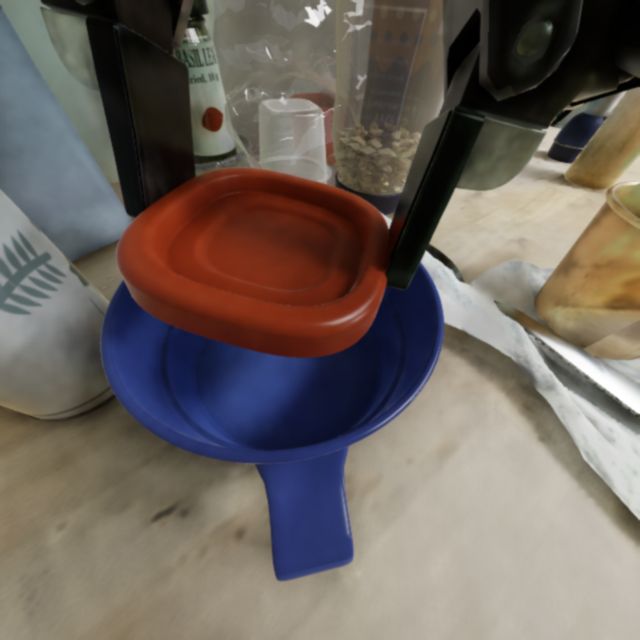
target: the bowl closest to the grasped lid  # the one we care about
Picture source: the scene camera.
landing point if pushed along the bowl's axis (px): [278, 280]
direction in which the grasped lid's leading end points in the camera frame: [-0.14, 0.60, 0.79]
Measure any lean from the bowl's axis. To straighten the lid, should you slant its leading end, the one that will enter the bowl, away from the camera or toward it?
toward
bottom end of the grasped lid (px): [274, 252]
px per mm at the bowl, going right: 3.0
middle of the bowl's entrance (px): [282, 282]
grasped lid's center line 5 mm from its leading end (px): [274, 238]
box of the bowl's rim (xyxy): [112, 208, 437, 449]
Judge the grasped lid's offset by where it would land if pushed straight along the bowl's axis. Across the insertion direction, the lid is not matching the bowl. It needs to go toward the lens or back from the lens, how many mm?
Toward the lens, 1.4 mm.
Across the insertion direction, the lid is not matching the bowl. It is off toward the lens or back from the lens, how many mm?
Back from the lens, 1.4 mm.
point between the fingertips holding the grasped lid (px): [274, 264]
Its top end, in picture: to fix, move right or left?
left
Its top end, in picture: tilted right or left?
right
